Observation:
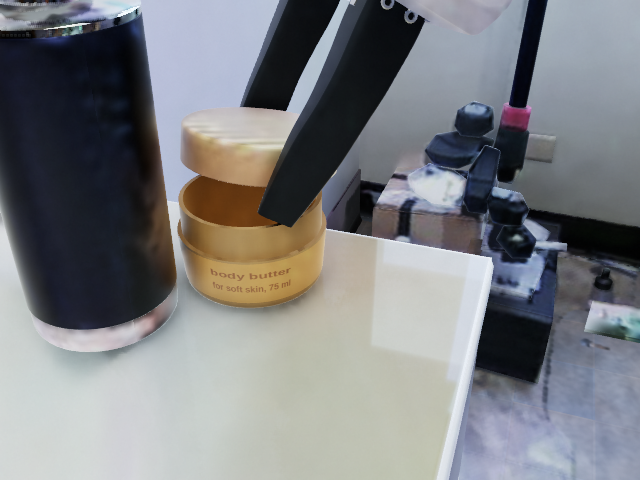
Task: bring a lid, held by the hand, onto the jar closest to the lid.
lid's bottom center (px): [259, 161]
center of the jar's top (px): [250, 193]
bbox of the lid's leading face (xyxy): [180, 140, 336, 187]
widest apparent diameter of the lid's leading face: 157 px
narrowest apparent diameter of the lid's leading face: 46 px
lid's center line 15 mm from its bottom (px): [261, 130]
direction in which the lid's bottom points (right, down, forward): [-0.11, 0.92, 0.39]
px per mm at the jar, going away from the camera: 1.0
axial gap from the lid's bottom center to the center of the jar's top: 10.5 mm
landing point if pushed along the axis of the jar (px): [260, 182]
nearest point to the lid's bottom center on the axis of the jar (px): [249, 172]
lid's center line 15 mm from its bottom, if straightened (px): [257, 131]
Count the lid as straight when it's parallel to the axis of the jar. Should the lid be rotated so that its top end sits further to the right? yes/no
no
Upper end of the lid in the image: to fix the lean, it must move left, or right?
left
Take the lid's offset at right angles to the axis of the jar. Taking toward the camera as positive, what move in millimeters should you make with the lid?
10.7 mm
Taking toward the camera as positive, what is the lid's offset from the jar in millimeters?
-10.7 mm
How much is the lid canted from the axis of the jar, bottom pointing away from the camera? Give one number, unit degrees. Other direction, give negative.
-7.9
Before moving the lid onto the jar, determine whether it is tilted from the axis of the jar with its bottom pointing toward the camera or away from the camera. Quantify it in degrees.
toward, 7.9°
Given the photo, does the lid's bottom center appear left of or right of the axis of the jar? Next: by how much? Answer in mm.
right, 4.8 mm
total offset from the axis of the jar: 11.7 mm
